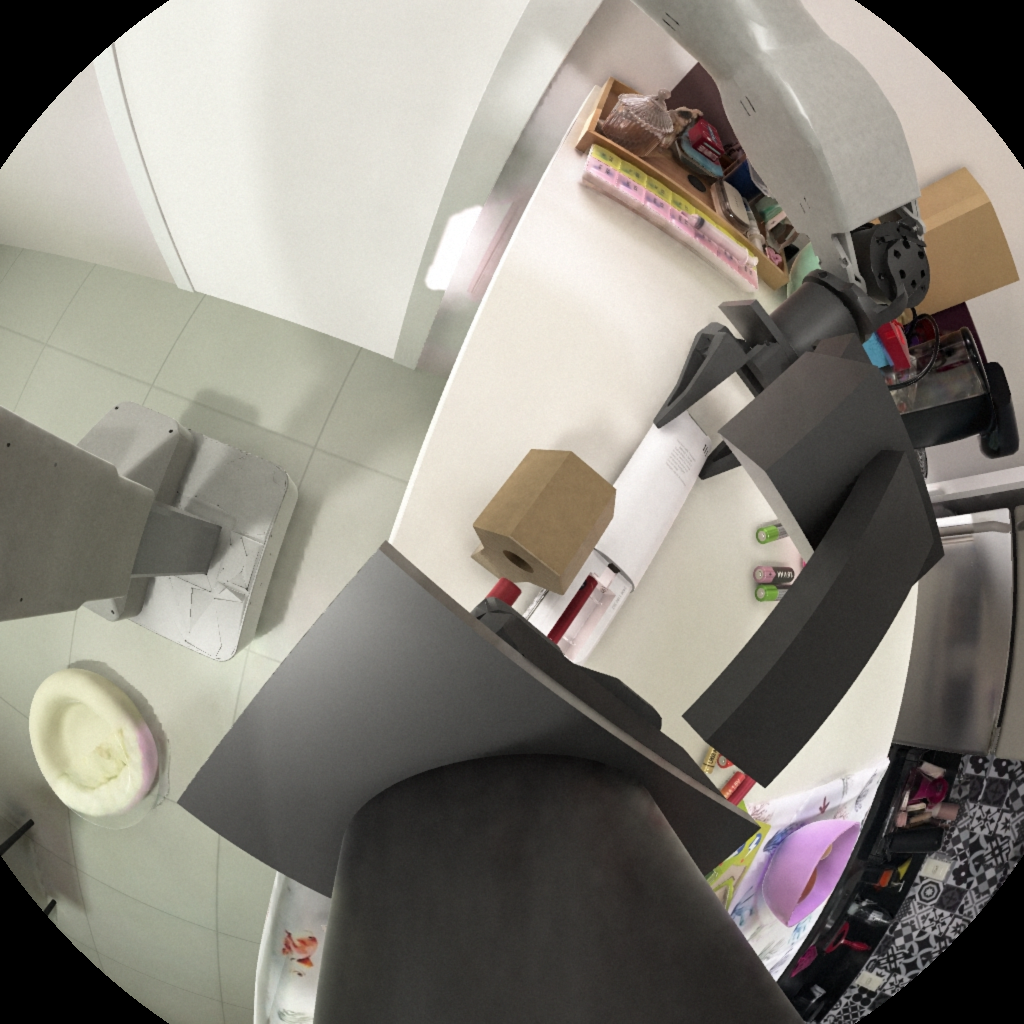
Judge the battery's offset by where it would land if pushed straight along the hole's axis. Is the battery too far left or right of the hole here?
right
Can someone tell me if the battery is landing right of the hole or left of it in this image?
It's landing right of it.
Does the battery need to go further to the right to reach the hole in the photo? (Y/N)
N
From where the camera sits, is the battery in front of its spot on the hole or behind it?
in front
